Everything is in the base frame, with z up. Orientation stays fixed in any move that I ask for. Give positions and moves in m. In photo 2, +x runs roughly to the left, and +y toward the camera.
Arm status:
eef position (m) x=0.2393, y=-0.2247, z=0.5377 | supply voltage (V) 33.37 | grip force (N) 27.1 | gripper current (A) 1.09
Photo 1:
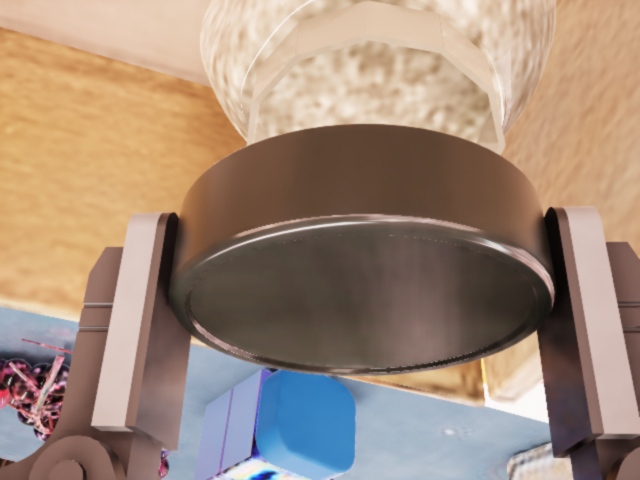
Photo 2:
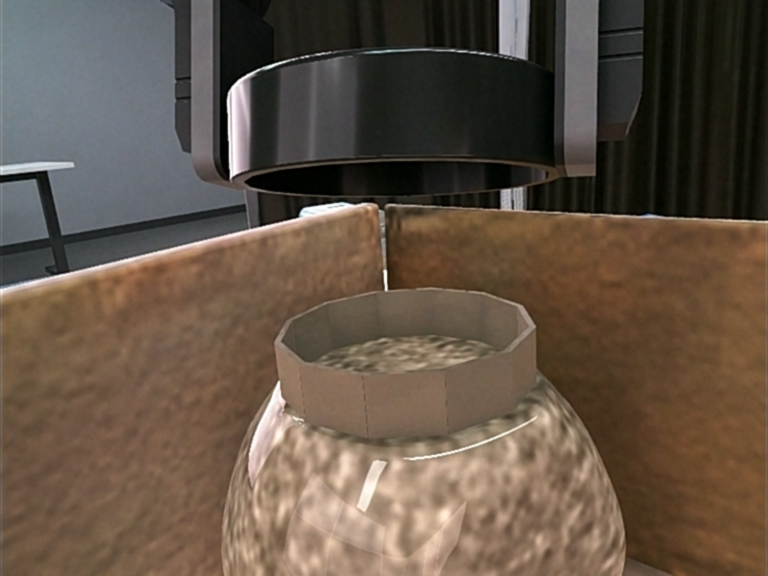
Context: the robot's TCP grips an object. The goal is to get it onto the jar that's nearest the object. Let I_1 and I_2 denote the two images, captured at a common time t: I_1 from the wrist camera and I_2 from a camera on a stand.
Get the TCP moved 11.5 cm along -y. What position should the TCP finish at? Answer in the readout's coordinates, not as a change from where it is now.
x=0.2393, y=-0.3397, z=0.5377
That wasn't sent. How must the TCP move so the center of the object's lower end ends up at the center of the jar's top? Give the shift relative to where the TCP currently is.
x=-0.0008, y=-0.0076, z=-0.0327
